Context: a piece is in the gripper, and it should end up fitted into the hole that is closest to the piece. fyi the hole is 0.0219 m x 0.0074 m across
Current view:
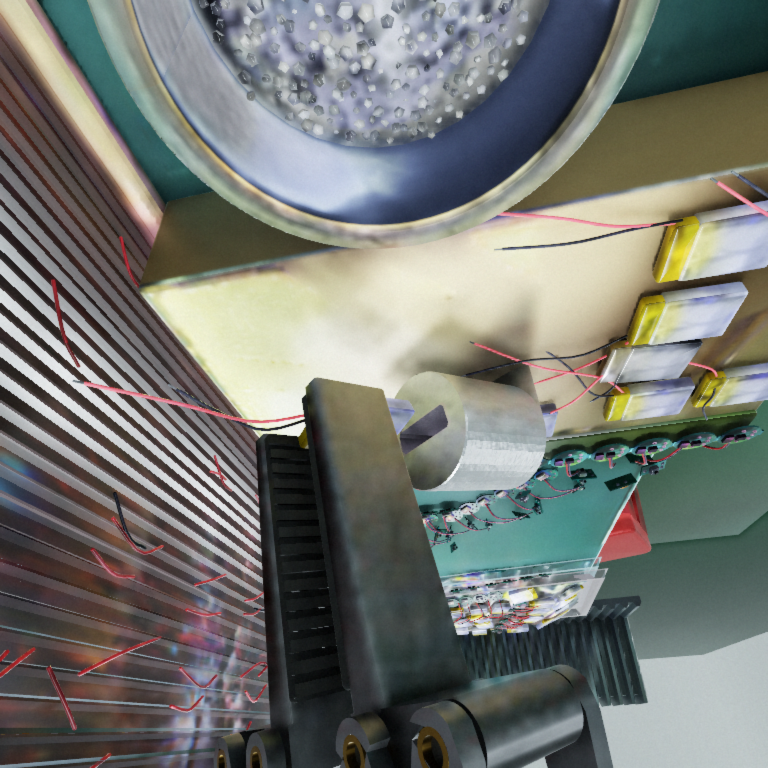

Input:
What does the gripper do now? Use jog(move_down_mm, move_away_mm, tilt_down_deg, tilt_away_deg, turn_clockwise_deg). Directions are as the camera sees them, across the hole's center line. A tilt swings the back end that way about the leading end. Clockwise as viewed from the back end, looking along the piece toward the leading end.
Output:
jog(0.0, -2.7, 0, 0, 16)
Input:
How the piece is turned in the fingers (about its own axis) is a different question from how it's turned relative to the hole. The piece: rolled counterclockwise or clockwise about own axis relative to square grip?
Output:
Counterclockwise
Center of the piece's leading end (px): (396, 428)
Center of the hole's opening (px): (422, 430)
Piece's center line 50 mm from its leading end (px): (237, 413)
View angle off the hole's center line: 48.0°
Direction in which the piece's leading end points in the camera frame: [0.79, 0.12, 0.61]
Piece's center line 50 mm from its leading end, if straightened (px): (236, 415)
